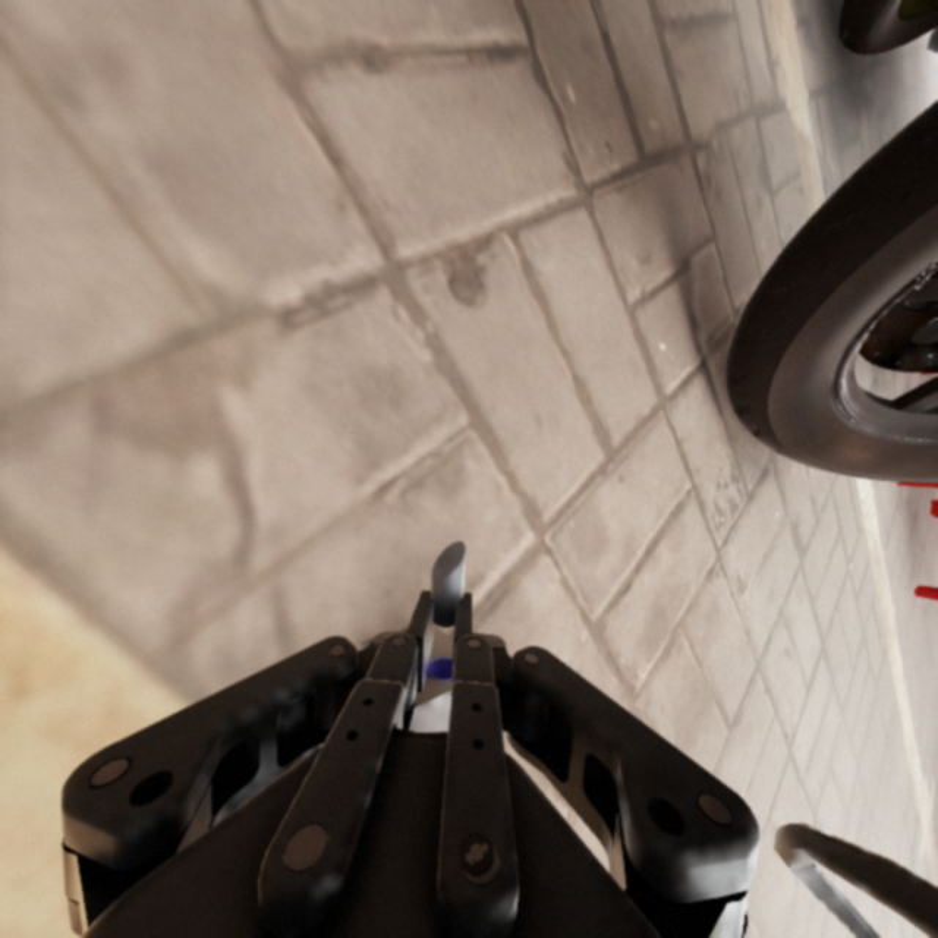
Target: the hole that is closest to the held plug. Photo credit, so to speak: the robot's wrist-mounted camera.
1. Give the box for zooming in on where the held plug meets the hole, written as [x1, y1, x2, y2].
[310, 450, 570, 710]
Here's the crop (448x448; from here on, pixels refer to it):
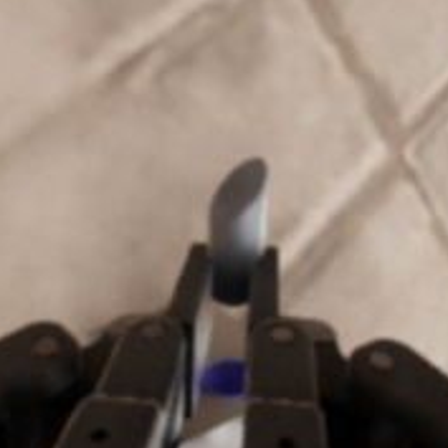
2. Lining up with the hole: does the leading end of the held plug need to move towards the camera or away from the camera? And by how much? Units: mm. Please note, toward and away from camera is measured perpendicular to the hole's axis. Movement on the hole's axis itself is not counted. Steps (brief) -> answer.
Leading end at (233, 293), hole at (231, 377)
Gap along the axis ≈ 23.1 mm
Pushed straight in, it lands at (229, 381)
Its miss has a component of 3.7 px towards the camera
Scale that way ≈ 2.28 px/mm
Offset = 3.7 / 2.28 = 1.6 mm
Answer: away, 1.6 mm
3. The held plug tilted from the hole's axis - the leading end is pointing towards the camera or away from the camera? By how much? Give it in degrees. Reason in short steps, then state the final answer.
If it were straight, the held plug would be seen about 66° from end-on
It's seen about 55° from end-on
Its tail end leans 66 - 55 = 11° towards the camera, so its leading end points away from the camera
Answer: away, 11°
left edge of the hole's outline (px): (202, 377)
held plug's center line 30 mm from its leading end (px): (238, 188)
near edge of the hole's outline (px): (230, 396)
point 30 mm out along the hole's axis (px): (236, 265)
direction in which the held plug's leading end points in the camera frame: [-0.05, 0.99, 0.16]
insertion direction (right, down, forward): [-0.05, 1.00, -0.03]
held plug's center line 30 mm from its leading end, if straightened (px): (238, 180)
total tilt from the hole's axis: 10°
